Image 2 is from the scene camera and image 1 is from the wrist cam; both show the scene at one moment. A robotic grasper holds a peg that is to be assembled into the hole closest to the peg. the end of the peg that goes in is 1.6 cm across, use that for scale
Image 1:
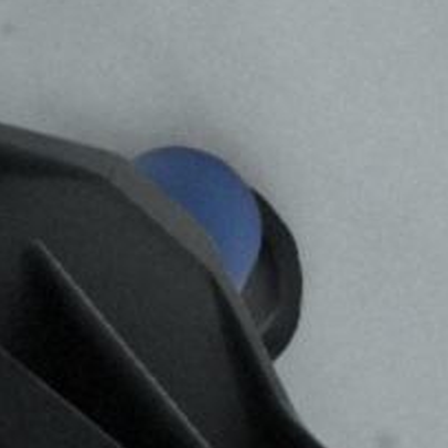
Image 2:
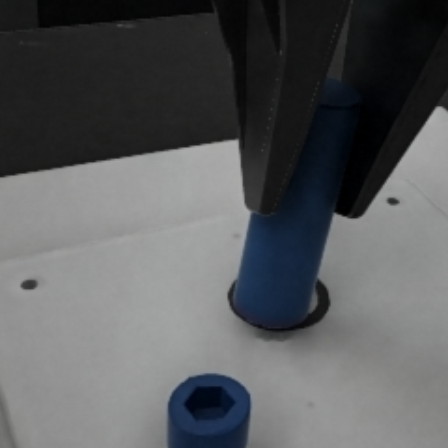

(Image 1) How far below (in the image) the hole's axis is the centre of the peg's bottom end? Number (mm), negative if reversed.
-5.8
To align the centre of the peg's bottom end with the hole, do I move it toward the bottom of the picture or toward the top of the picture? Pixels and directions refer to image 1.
Down
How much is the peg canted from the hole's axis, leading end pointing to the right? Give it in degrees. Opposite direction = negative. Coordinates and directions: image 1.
4
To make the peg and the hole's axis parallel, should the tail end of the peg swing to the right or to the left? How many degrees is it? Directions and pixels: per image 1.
4 deg right
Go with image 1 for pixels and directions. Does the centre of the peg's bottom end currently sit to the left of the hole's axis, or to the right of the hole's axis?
Left
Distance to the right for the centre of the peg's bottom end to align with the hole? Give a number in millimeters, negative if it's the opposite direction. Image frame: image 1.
0.9
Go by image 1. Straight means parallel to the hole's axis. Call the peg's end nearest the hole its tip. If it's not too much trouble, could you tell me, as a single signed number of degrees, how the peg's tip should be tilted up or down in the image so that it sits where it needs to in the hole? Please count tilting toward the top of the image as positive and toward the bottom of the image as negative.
-7°
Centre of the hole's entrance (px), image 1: [193, 279]
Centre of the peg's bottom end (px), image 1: [181, 223]
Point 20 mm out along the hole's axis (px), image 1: [164, 324]
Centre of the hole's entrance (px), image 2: [278, 296]
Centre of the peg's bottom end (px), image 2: [270, 306]
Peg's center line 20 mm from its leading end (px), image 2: [289, 225]
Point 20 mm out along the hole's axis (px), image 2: [286, 220]
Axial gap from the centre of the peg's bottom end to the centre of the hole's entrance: 2.0 mm
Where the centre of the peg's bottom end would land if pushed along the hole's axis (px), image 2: [270, 313]
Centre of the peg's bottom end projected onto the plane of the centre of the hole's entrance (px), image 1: [184, 220]
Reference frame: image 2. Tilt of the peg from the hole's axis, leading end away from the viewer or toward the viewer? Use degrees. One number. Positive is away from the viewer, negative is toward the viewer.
-5
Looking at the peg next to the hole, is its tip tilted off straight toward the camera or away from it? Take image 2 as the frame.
Its tip is tilted off toward the camera.
